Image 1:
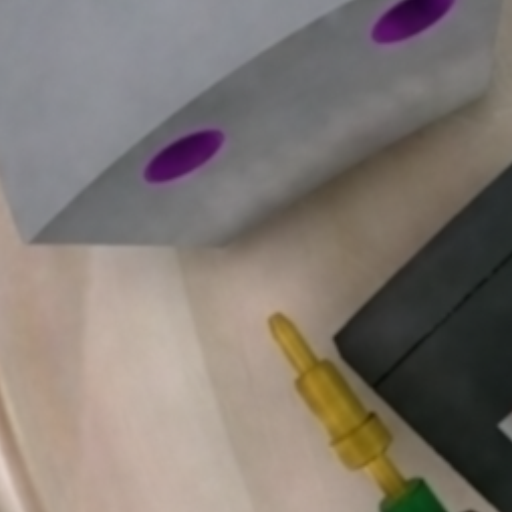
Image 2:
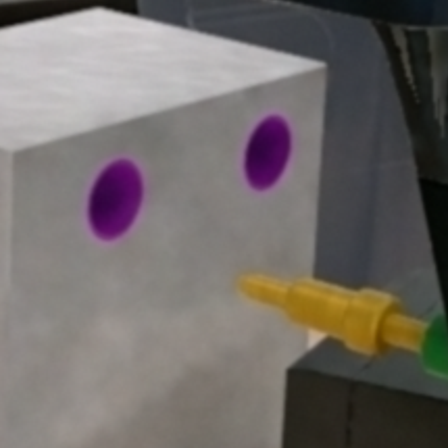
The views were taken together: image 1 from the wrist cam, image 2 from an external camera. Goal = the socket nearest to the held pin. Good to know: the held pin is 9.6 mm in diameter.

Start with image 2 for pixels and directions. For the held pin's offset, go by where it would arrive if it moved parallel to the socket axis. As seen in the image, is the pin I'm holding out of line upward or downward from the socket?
downward

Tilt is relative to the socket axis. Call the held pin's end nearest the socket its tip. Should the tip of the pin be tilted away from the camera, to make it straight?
Yes
